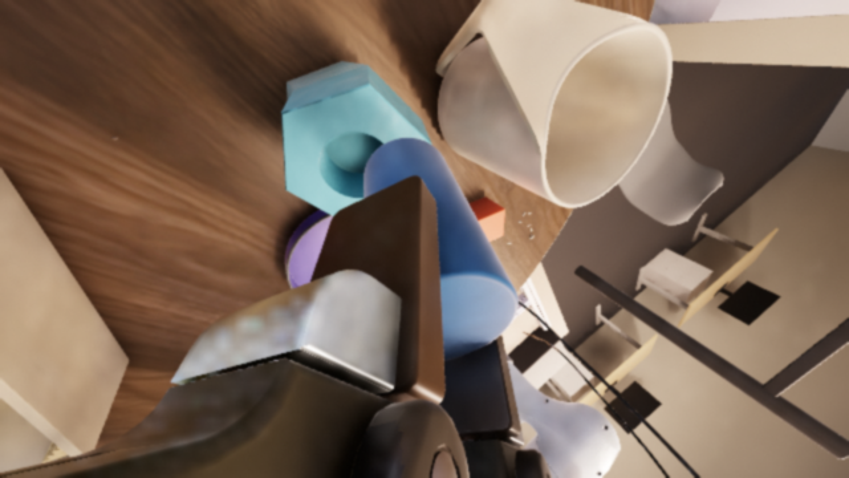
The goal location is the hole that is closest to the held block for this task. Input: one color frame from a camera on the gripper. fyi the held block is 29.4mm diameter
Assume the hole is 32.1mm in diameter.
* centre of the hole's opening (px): [357, 168]
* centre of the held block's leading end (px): [406, 178]
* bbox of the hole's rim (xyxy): [318, 131, 394, 198]
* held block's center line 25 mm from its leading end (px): [417, 220]
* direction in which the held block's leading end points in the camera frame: [-0.18, -0.64, 0.75]
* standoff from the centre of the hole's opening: 27 mm
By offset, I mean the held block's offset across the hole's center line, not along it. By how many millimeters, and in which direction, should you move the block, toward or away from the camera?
10 mm away from the camera
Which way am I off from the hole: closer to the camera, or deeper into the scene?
Closer to the camera.
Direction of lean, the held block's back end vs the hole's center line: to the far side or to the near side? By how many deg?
4° to the near side
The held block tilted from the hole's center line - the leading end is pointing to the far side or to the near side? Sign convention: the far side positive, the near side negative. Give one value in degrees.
4
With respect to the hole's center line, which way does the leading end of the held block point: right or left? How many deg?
1° left
